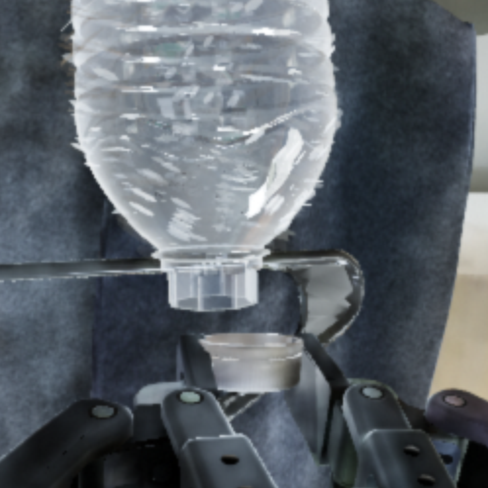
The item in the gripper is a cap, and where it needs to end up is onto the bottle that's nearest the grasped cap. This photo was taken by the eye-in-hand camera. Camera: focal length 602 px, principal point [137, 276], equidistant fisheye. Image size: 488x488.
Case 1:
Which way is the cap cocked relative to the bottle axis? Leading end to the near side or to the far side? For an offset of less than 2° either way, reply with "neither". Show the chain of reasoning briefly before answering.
Leading end at [250, 339]
10 mm back along its center line: [249, 375]
If it were straight, that would be at [250, 374]
The difference has a component of 1.1 px to the near side
At about 1.09 px/mm, that's 1.1 / 1.09 = 1.0 mm
Its back end leans asin(1.0 / 10) = 6° that way, so its leading end points to the far side
So: far side
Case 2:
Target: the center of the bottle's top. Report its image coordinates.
[212, 302]
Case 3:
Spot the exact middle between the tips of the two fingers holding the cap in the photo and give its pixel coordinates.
[243, 364]
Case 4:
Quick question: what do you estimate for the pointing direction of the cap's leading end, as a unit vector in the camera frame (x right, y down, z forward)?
[0.00, -1.00, -0.03]
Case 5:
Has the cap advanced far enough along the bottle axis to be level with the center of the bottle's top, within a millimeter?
no
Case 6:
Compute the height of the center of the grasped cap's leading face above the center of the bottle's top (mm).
11.8
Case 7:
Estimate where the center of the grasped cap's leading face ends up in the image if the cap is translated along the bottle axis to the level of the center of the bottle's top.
[250, 296]
